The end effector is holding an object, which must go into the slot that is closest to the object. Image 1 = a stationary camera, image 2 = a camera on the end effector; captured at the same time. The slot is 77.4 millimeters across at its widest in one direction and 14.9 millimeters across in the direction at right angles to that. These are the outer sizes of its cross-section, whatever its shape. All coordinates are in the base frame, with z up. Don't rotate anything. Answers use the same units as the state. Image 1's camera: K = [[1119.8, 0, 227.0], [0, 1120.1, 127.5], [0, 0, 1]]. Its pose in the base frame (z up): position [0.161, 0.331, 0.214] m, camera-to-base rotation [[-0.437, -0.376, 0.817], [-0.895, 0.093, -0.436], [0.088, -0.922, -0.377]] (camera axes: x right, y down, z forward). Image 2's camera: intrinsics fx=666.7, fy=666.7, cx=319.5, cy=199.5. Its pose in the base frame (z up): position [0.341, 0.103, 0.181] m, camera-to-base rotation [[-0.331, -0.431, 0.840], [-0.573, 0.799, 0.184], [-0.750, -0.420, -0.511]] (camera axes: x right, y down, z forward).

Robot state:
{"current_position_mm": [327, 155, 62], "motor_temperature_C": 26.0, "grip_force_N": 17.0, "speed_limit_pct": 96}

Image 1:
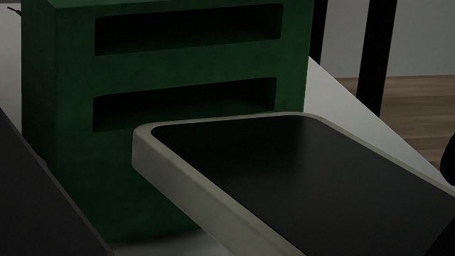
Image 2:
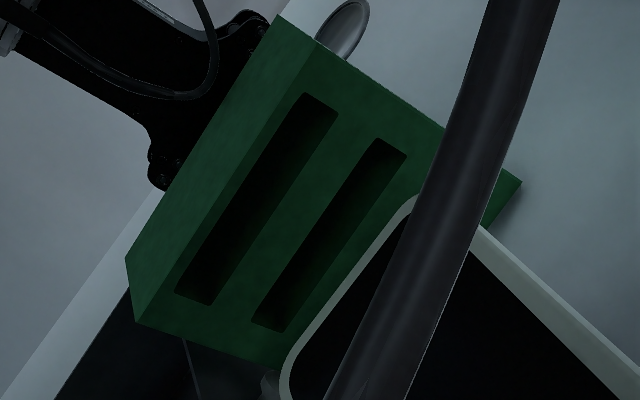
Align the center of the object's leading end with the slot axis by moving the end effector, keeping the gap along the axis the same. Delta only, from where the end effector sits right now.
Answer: [0, 0, 0]
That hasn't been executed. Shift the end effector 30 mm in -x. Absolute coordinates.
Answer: [297, 155, 62]
